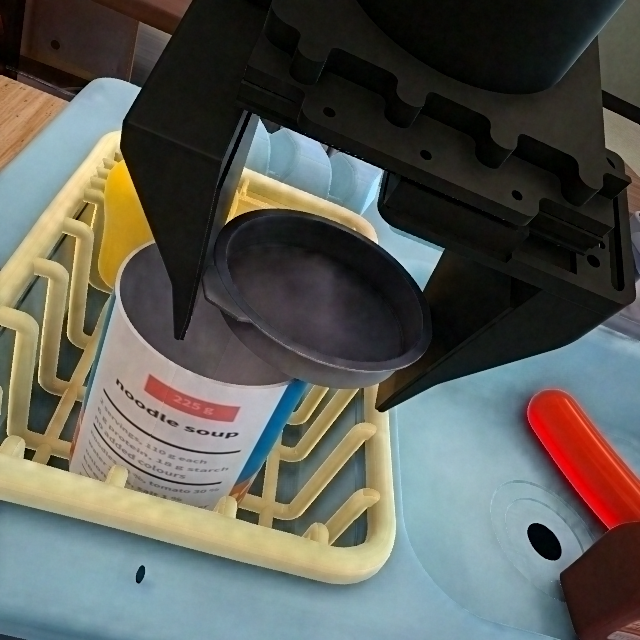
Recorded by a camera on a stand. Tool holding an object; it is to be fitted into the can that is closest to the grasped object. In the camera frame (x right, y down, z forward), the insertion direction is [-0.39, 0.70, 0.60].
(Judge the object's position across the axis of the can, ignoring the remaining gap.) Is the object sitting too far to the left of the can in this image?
No

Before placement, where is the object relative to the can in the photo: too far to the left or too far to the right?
It's too far to the right.

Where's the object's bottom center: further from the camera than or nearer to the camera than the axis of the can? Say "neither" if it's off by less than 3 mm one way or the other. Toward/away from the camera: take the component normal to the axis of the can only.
further

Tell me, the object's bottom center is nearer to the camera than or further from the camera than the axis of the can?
further

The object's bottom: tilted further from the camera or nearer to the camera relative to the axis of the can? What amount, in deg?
0 degrees

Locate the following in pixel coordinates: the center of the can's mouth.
(228, 304)

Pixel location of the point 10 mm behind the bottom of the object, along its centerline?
(326, 285)

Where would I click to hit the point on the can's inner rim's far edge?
(257, 253)

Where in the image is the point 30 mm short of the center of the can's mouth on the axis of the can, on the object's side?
(263, 220)

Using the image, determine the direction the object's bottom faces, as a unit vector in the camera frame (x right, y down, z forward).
[-0.39, 0.70, 0.60]

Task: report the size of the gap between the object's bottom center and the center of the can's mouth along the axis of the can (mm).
4.7 mm

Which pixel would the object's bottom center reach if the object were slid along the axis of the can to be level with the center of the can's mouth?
(306, 322)
